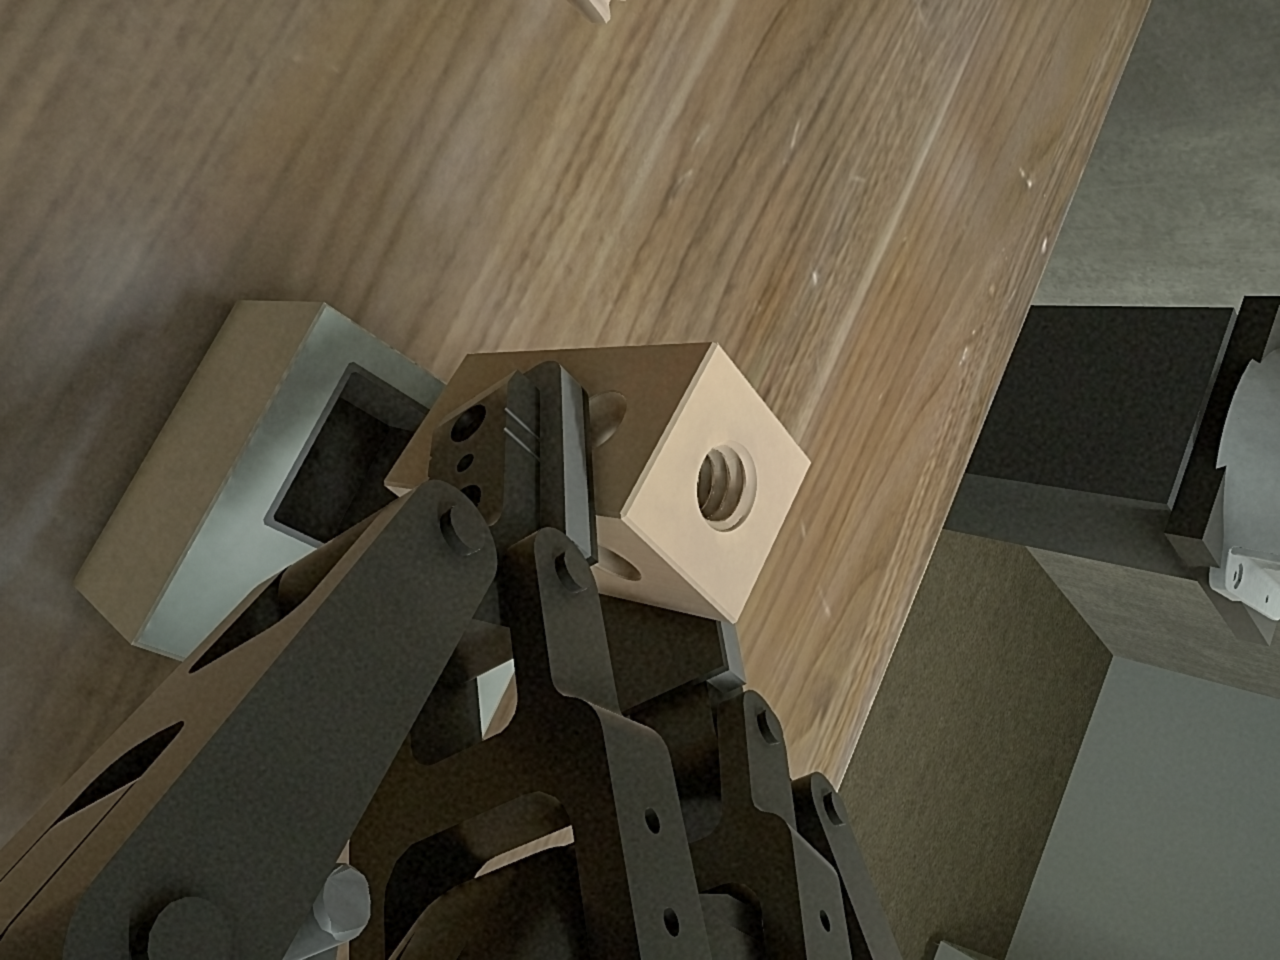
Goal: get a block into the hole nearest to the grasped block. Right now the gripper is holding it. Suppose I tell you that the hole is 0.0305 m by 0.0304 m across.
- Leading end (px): (479, 462)
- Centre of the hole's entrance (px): (381, 480)
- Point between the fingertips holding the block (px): (590, 493)
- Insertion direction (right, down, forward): [-0.66, -0.15, 0.74]
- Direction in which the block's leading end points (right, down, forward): [-0.70, -0.07, 0.71]
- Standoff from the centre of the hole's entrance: 12.5 mm
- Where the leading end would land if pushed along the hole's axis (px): (446, 454)
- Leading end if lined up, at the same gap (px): (413, 490)
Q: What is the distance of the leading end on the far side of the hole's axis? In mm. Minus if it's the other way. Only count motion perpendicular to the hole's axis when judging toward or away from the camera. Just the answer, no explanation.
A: 12.0
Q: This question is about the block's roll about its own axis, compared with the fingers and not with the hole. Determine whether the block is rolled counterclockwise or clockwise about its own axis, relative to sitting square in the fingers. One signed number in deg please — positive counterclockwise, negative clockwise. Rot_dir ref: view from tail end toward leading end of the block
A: -1.3
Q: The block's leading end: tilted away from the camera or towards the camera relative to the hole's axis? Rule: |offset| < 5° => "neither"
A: neither
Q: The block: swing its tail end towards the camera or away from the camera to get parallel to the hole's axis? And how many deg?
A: 1.3° towards
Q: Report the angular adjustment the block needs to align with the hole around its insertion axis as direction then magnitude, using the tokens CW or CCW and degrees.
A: CCW 8.7
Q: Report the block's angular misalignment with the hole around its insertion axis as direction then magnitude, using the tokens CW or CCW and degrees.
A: CW 8.7
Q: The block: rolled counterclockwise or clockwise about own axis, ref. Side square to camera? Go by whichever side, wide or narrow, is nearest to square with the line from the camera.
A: Clockwise
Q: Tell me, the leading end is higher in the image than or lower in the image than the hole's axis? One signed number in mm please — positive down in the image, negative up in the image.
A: -8.2
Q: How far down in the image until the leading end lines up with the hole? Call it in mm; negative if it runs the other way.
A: 8.2
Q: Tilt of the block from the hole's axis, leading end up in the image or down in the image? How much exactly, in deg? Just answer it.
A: 5.0° down
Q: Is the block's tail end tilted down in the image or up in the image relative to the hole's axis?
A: Up
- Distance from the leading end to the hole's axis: 14.5 mm
